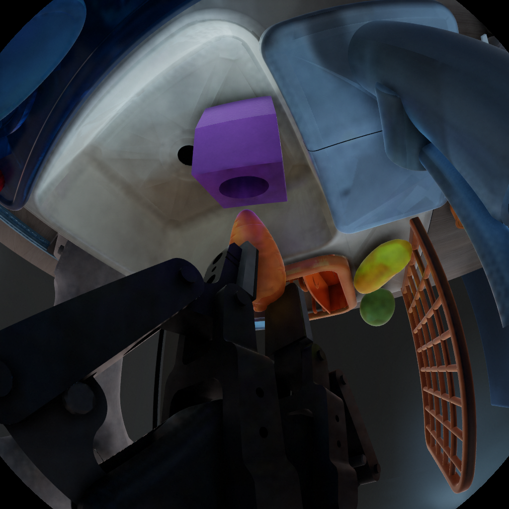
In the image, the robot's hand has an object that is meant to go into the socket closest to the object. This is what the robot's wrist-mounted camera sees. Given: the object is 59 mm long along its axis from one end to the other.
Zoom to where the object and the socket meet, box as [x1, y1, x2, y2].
[140, 130, 370, 360]
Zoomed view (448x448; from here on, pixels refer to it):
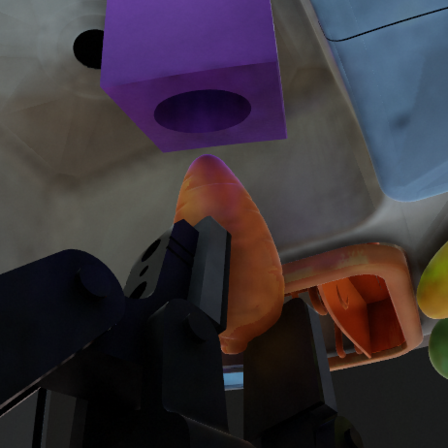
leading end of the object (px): (206, 156)
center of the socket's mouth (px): (202, 113)
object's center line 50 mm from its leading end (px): (232, 320)
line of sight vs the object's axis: 63°
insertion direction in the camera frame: [-0.05, -0.99, 0.15]
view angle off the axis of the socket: 64°
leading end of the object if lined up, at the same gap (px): (203, 134)
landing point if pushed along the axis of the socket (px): (206, 137)
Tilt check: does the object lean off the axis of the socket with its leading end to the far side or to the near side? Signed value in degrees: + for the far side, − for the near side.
+7
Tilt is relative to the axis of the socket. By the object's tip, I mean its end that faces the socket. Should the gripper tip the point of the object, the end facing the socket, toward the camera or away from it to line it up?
Toward the camera
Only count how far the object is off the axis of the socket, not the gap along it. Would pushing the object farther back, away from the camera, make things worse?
Yes
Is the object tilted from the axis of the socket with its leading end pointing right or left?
left
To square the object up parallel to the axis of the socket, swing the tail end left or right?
left
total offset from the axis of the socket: 17.6 mm
